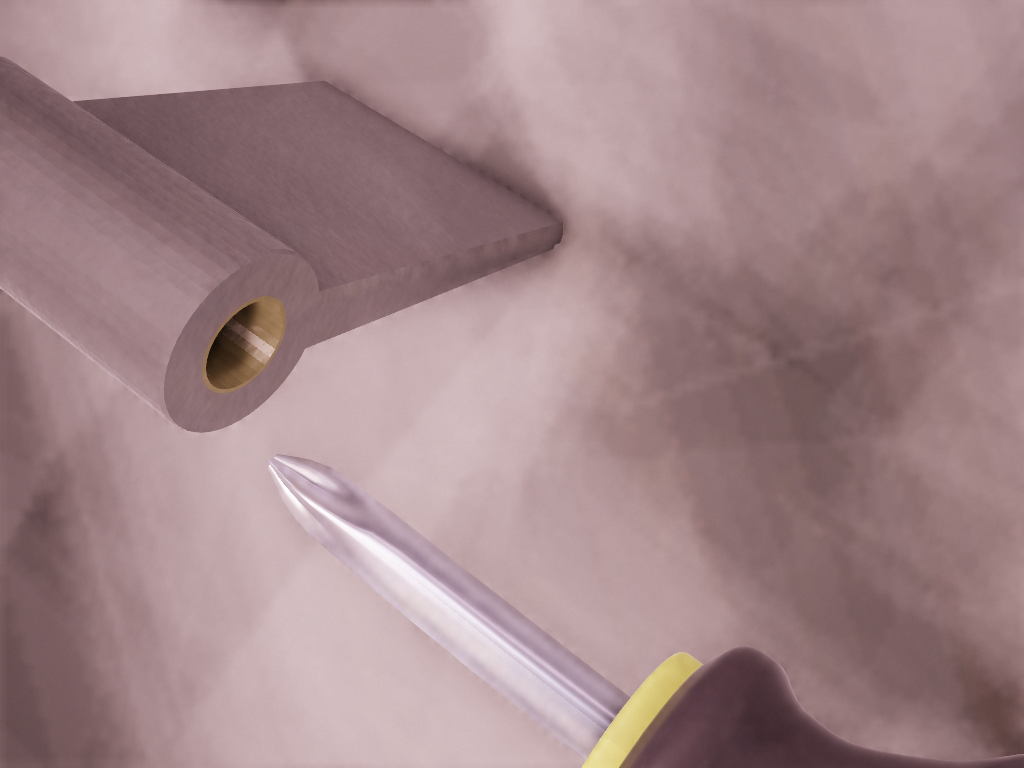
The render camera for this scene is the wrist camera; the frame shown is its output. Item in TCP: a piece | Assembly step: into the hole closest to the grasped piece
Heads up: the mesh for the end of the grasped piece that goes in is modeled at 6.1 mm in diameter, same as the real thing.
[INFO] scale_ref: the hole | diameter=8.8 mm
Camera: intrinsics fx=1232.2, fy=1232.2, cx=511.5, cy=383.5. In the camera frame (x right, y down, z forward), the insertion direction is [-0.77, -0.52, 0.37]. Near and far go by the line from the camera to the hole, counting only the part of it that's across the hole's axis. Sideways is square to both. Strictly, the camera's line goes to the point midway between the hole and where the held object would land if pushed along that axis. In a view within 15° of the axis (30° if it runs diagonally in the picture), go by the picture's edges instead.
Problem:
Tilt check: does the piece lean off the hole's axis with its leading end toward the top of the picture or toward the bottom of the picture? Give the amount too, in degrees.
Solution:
up, 1 degree
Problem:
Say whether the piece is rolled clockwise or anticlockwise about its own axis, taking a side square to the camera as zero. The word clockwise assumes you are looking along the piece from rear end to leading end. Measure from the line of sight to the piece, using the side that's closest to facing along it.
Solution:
clockwise
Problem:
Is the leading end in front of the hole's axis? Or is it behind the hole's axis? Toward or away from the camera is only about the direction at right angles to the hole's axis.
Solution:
behind
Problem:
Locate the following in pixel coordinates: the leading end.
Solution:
(273, 461)
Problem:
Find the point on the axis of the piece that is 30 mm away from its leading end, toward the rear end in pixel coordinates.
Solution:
(531, 669)
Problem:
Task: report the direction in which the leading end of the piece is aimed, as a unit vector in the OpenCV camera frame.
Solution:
[-0.76, -0.53, 0.37]
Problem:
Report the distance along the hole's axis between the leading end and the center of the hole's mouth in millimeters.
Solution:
5.1 mm
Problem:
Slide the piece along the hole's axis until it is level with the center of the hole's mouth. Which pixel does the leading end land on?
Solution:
(233, 431)
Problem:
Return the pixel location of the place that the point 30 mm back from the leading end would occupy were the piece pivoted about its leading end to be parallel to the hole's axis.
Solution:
(535, 663)
